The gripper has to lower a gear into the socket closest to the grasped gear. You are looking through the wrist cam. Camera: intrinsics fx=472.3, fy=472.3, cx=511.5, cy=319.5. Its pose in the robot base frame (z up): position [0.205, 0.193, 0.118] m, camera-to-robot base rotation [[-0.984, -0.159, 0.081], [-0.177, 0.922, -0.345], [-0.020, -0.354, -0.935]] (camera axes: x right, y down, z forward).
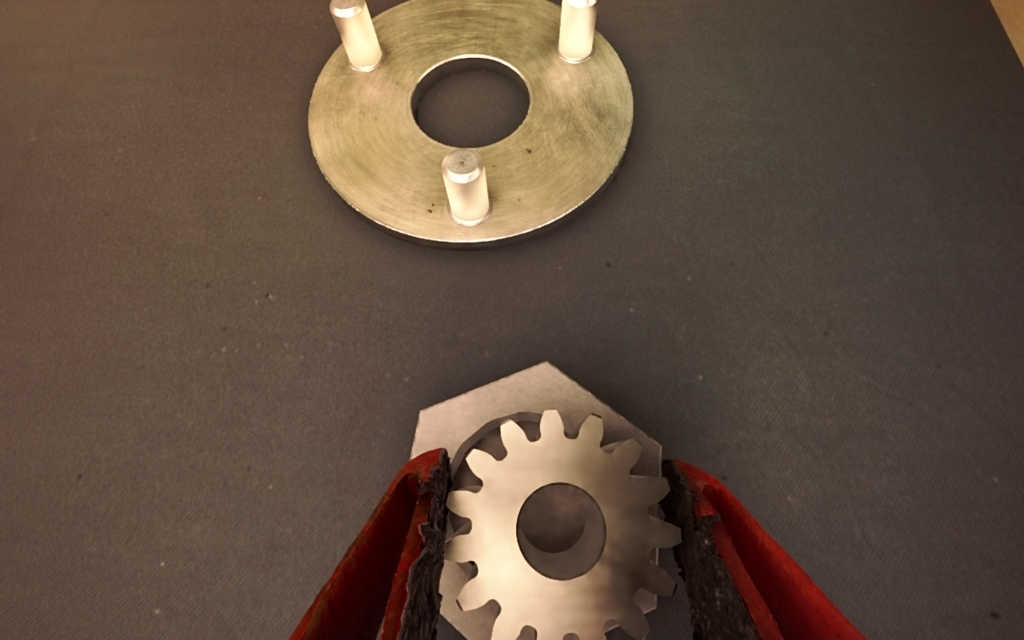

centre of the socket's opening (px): [529, 502]
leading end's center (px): [552, 516]
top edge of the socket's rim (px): [528, 411]
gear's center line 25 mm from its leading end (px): [560, 529]
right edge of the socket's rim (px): [620, 502]
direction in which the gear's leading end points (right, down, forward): [0.02, 0.30, 0.95]
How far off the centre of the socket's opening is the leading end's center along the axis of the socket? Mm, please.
Hard to tell when looking along the axis: about 0 to 10 mm. A look from the side would help.
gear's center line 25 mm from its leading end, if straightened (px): [560, 520]
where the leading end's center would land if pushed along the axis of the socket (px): [550, 515]
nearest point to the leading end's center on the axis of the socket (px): [530, 502]
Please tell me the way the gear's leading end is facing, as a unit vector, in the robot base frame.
[0.01, -0.06, -1.00]
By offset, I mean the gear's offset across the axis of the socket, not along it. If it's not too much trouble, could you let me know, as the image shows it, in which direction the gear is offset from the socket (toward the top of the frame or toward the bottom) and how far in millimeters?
Toward the bottom of the frame, 2.8 mm
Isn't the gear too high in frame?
No
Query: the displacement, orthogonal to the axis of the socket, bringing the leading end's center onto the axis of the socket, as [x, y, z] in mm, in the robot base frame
[5.4, -1.9, 0.0]
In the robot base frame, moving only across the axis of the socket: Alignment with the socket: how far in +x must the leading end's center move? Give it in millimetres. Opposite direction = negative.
+5.4
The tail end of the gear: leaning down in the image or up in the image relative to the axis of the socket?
down
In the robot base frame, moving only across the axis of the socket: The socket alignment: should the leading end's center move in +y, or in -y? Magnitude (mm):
-y, 1.9 mm
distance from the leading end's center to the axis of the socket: 5.7 mm
